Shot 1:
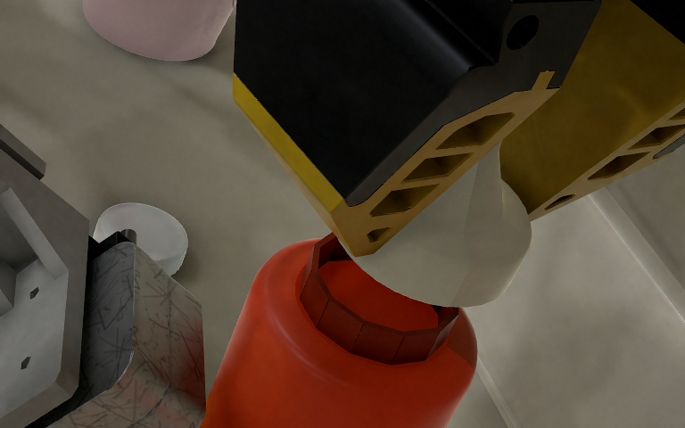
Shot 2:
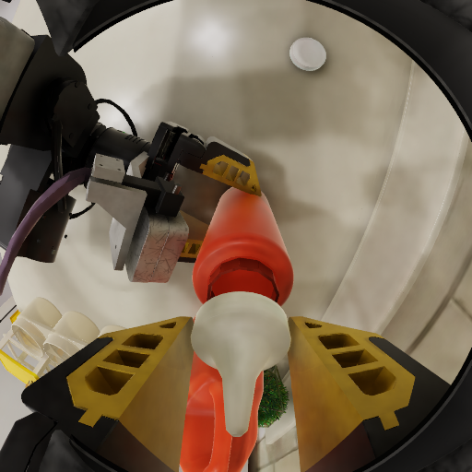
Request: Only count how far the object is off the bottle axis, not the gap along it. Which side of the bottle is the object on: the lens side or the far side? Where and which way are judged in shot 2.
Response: the far side
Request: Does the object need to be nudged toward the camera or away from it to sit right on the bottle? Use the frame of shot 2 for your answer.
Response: Toward it
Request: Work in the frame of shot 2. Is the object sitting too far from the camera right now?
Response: Yes
